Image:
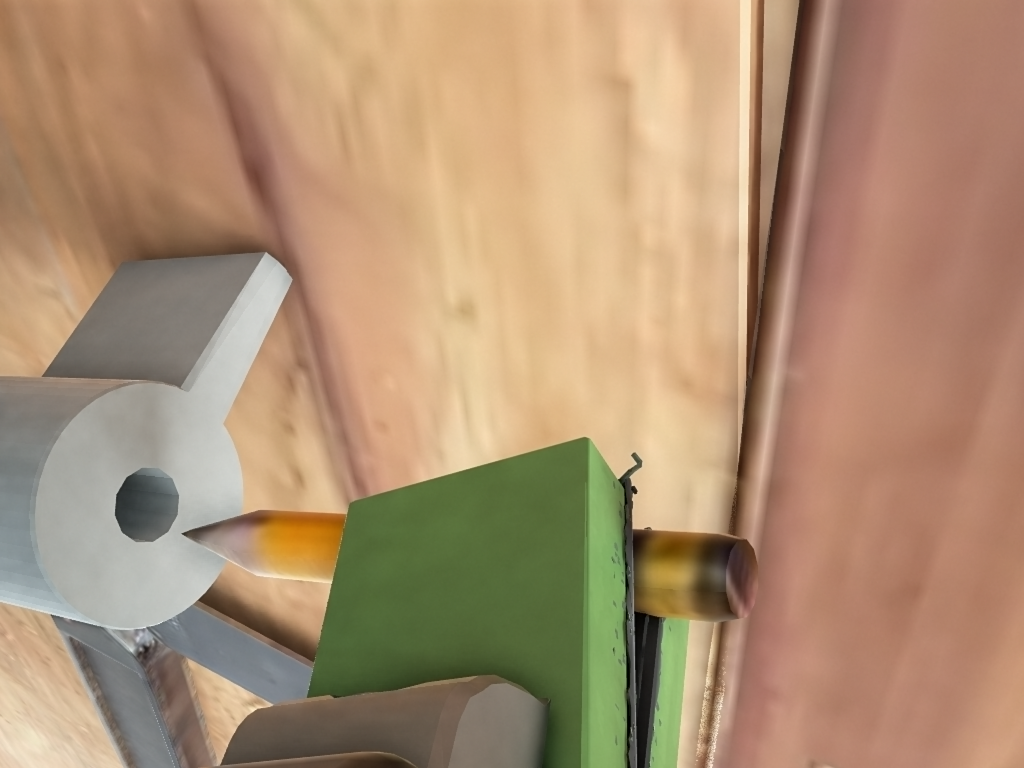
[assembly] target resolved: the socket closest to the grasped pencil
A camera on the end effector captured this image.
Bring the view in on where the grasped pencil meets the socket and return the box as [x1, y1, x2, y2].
[30, 360, 360, 690]
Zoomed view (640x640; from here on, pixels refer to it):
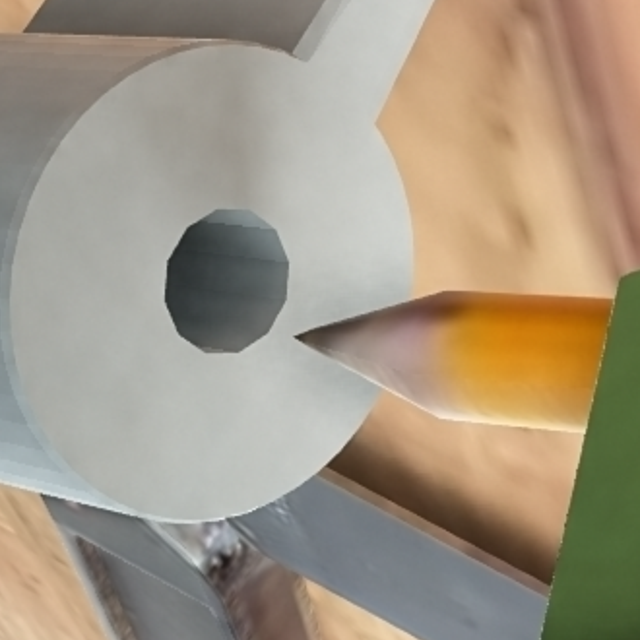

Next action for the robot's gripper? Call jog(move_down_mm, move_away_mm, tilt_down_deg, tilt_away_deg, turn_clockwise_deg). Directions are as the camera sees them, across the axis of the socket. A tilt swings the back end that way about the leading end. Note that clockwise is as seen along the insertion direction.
jog(-2.7, -2.0, 3, -2, 0)

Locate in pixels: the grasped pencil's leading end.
(293, 337)

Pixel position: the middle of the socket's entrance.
(228, 281)

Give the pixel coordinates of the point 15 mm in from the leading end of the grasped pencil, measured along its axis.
(475, 350)

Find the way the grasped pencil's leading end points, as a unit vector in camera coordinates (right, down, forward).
[-0.82, 0.02, 0.57]

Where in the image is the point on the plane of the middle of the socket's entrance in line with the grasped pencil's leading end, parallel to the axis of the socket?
(247, 330)

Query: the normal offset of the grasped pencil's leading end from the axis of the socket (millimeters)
3.3
